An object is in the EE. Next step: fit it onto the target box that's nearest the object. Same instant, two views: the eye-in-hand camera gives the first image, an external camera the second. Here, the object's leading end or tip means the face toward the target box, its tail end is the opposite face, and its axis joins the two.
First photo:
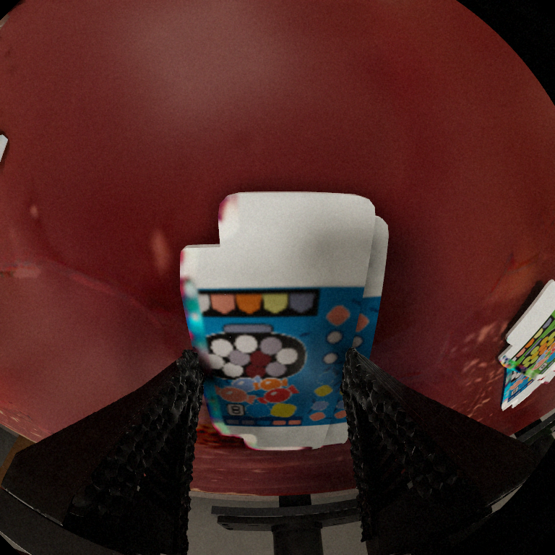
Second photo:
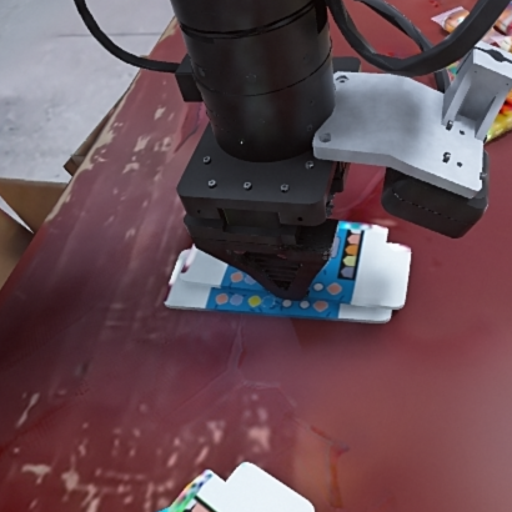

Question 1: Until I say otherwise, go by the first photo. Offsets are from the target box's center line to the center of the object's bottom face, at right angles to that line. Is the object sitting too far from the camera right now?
No

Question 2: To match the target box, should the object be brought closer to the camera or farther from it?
Farther

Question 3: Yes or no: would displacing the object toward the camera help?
No

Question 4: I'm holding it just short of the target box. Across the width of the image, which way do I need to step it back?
To the right.

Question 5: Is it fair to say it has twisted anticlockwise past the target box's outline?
No

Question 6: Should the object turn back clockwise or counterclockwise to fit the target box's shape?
counterclockwise

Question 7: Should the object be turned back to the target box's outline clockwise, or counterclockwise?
counterclockwise
